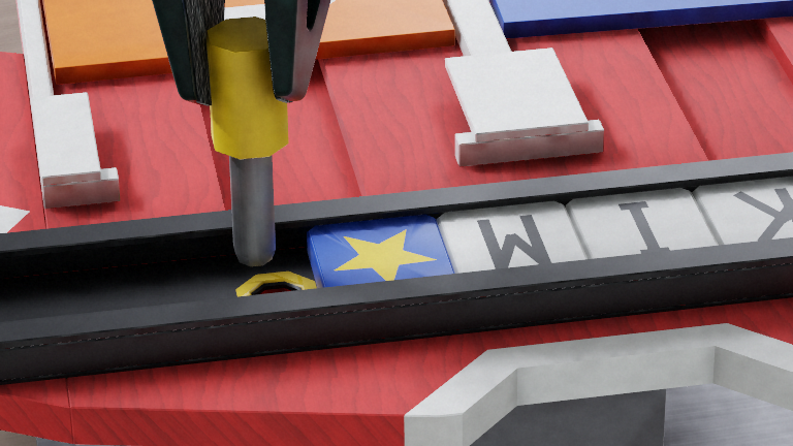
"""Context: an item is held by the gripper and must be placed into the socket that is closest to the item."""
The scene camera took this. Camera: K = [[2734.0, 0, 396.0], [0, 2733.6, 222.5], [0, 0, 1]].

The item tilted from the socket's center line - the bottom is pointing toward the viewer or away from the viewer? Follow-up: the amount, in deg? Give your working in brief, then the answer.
If it were straight, the item would be seen about 57° from end-on
It's seen about 58° from end-on
Its top leans 58 - 57 = 1° away from the viewer, so its bottom points toward the viewer
=> toward, 1 deg
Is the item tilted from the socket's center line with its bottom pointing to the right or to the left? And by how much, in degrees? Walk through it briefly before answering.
Bottom at [255, 258]
50 mm back along its center line: [246, 58]
If it were straight, that would be at [245, 61]
The difference has a component of 0.7 px to the right
At about 4.7 px/mm, that's 0.7 / 4.7 = 0.1 mm
Its top leans asin(0.1 / 50) = 0° that way
=> 0 deg
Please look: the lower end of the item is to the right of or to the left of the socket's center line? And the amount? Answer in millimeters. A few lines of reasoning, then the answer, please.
Bottom at [255, 258], socket at [277, 294]
Gap along the axis ≈ 9.7 mm
Pushed straight in, it lands at [256, 294]
Its miss has a component of 20.9 px to the left
Scale that way ≈ 4.46 px/mm
Offset = 20.9 / 4.46 = 4.7 mm
=> left, 4.7 mm
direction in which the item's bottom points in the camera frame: [0.01, 0.86, 0.51]
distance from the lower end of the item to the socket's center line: 4.7 mm
